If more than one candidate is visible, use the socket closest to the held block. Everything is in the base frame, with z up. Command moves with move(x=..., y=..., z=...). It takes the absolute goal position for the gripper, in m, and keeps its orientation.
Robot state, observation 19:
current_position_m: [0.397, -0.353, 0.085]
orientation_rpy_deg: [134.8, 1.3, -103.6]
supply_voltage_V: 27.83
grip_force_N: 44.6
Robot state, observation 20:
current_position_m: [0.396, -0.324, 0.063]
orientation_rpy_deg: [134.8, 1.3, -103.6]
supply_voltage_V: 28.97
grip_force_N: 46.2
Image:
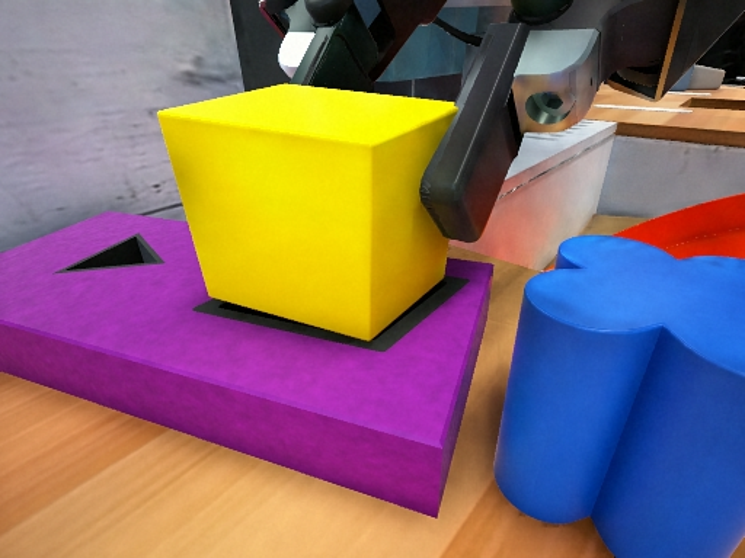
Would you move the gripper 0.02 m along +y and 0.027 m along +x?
move(x=0.423, y=-0.304, z=0.063)

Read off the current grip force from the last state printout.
46.2 N
